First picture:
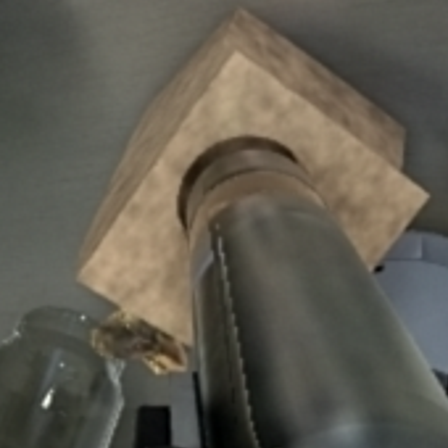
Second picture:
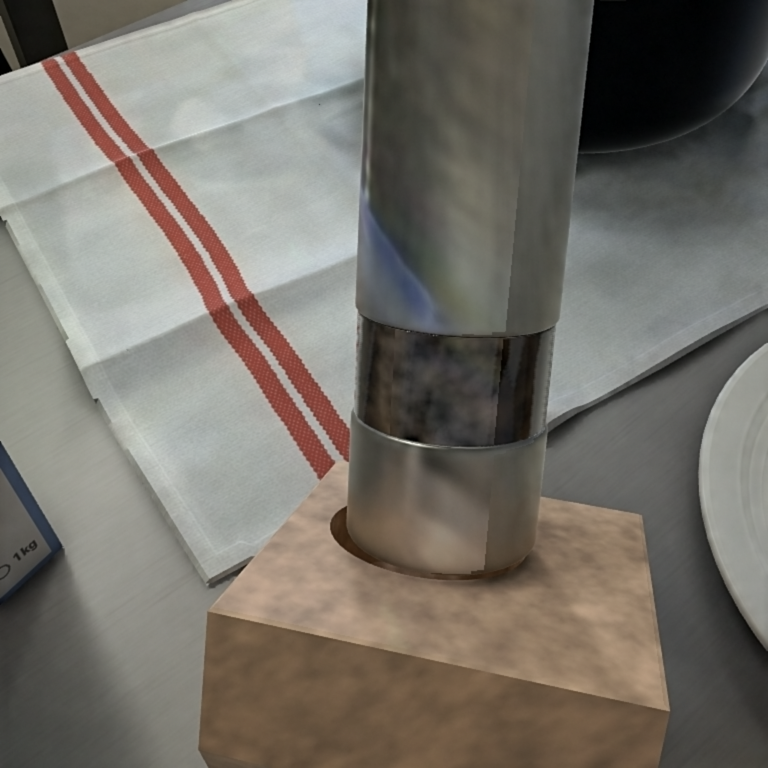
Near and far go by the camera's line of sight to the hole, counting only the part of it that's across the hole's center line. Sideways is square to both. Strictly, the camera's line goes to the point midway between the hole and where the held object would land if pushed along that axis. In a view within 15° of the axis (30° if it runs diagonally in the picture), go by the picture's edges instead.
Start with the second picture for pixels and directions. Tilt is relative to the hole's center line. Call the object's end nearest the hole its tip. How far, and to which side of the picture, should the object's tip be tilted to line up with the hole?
3° to the left
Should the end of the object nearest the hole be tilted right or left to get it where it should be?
left
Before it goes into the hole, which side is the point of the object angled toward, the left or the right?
It's angled toward the right.
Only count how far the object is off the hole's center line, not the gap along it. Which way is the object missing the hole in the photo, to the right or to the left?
It's missing it to the right.
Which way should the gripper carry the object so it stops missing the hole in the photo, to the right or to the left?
It should carry it to the left.
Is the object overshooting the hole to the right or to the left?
right
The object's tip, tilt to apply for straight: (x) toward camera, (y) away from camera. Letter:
x
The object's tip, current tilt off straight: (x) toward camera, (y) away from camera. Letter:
y
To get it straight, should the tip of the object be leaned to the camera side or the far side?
Lean it 3° to the camera side.
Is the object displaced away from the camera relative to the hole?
No
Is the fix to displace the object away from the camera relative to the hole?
Yes
